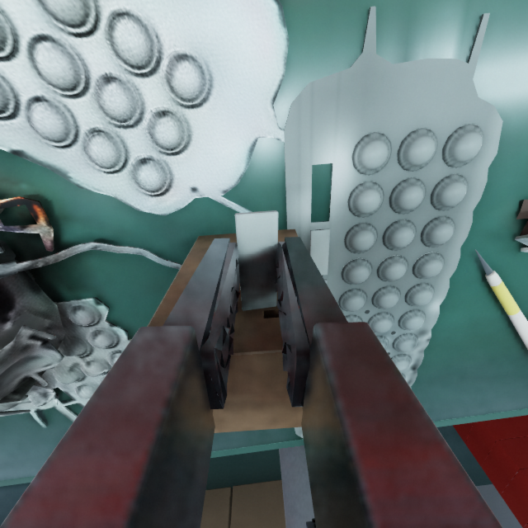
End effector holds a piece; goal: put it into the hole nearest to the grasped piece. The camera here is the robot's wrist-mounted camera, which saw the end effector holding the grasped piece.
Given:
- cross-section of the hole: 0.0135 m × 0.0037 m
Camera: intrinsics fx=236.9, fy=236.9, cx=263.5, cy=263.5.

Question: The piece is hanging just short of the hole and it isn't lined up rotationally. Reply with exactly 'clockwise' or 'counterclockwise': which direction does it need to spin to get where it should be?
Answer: clockwise
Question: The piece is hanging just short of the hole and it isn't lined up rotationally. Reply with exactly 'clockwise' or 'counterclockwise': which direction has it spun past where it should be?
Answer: counterclockwise
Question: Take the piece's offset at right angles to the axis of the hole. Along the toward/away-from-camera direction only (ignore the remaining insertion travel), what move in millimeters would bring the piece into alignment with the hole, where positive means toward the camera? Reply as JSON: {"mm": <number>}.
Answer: {"mm": 3}
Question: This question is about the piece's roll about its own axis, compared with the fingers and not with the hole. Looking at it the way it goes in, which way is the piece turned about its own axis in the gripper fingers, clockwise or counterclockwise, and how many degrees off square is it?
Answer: 10° counterclockwise
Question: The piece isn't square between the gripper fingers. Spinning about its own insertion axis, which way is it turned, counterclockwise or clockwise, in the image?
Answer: counterclockwise
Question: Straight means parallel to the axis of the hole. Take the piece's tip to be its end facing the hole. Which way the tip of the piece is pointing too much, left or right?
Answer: It points too much to the left.
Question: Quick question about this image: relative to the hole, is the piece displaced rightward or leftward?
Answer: It's displaced leftward.
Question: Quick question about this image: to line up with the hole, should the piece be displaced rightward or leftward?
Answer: It should be displaced rightward.
